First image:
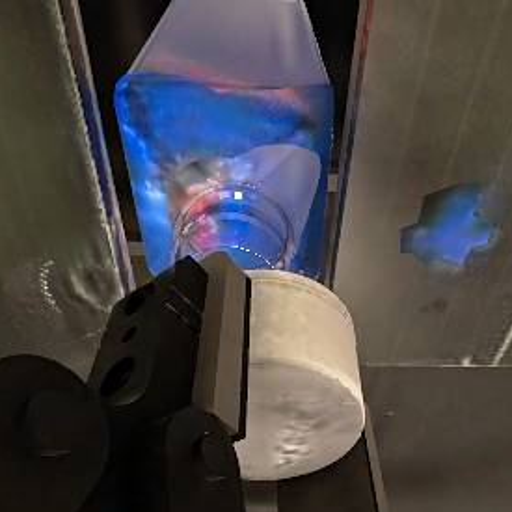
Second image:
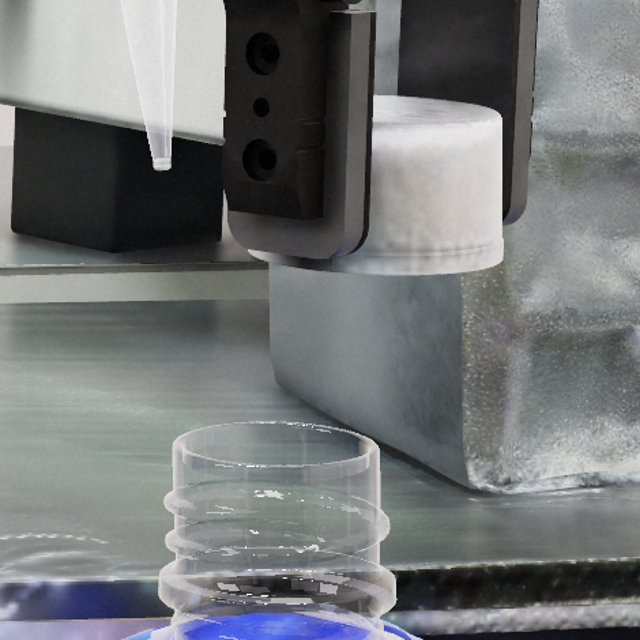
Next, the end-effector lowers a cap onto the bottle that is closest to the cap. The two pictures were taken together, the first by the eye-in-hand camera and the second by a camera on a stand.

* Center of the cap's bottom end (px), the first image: (262, 343)
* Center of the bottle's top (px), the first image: (229, 294)
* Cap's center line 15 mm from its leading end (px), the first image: (262, 396)
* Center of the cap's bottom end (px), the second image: (375, 254)
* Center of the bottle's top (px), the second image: (277, 442)
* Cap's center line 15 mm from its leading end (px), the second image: (378, 161)
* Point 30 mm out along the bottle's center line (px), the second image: (284, 260)
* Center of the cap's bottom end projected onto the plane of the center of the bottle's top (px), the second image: (366, 452)
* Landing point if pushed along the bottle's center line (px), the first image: (261, 259)

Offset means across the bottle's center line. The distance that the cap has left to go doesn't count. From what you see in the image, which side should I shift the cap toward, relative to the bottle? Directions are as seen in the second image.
The left

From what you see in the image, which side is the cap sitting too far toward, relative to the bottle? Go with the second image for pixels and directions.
The right

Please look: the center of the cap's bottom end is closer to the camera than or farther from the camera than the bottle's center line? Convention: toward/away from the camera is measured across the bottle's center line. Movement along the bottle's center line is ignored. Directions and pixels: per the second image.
Closer

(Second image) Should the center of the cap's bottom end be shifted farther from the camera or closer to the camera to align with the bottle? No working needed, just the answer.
Farther
